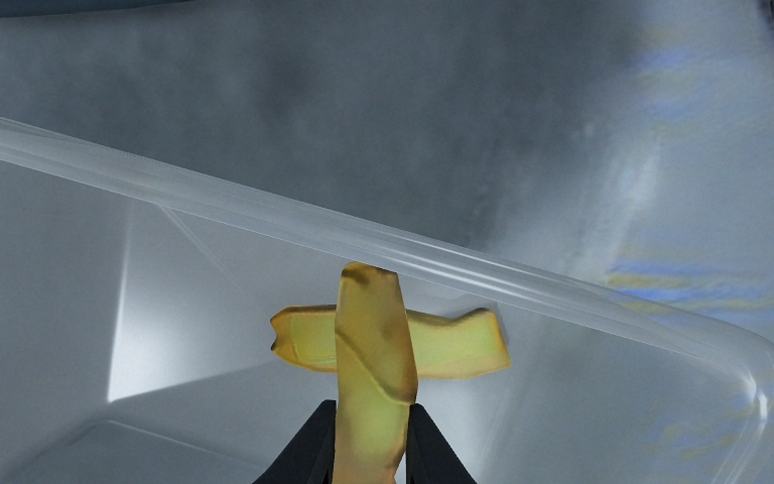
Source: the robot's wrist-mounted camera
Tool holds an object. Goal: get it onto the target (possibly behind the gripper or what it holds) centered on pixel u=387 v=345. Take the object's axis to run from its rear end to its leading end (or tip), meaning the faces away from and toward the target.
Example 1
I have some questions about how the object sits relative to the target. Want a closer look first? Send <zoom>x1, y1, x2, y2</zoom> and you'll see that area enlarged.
<zoom>160, 34, 610, 484</zoom>
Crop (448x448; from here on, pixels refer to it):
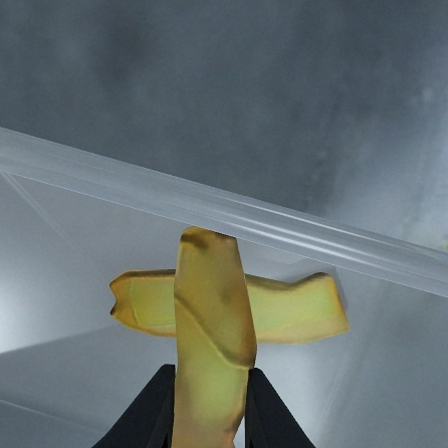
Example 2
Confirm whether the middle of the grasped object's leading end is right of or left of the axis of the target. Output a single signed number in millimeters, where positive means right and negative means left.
0
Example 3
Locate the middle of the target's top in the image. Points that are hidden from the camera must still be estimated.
[226, 309]
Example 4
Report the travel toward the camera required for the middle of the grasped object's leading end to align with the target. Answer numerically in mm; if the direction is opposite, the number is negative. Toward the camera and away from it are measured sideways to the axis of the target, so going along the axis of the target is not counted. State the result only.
+2
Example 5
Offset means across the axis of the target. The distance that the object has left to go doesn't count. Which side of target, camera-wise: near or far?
Far.
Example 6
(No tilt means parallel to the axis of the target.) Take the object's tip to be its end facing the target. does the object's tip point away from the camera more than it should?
no
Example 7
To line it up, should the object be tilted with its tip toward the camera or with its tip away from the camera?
Tilt it 6° with its tip away from the camera.
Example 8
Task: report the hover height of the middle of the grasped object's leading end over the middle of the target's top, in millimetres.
30 mm
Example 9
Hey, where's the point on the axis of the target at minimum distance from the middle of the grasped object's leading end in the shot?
[214, 368]
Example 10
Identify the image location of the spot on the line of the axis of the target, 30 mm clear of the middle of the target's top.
[214, 367]
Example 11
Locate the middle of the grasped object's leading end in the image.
[211, 374]
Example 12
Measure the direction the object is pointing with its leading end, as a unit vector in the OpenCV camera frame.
[-0.01, -0.35, 0.94]
